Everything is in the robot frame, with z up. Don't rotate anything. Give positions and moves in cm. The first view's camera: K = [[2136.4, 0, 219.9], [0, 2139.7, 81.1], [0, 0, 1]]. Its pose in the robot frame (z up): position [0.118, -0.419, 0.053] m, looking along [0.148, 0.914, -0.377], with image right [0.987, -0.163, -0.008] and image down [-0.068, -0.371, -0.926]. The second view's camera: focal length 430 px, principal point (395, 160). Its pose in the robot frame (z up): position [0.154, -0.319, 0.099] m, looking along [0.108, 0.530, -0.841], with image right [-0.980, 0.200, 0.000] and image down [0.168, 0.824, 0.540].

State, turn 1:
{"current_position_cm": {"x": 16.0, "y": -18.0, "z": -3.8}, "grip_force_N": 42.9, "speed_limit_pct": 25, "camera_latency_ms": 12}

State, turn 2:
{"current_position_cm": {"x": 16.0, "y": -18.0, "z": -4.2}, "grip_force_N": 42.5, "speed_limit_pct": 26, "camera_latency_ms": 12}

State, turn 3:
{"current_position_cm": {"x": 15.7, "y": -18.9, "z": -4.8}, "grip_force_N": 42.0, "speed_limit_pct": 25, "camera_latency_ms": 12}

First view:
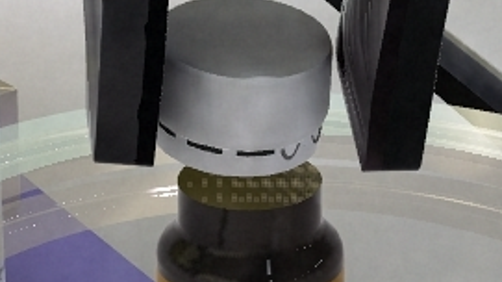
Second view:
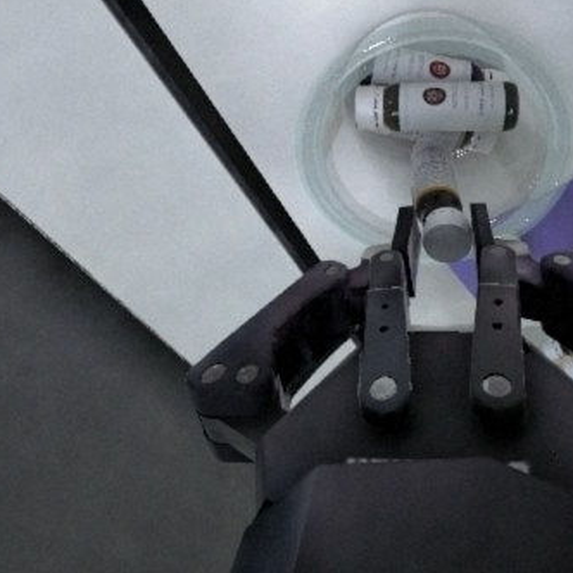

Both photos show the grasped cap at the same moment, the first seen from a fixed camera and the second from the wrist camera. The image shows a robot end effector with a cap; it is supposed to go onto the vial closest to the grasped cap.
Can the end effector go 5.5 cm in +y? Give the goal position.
{"x": 15.7, "y": -13.4, "z": -4.8}
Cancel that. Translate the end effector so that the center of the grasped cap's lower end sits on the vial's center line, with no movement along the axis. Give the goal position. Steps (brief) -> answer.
Now at {"x": 15.7, "y": -18.9, "z": -4.8}
Move by {"x": 0.3, "y": 0.5, "z": 0.0}
x: 15.7 + 0.3 = 16.0
y: -18.9 + 0.5 = -18.4
z: -4.8 + 0.0 = -4.8
Answer: {"x": 16.0, "y": -18.4, "z": -4.8}
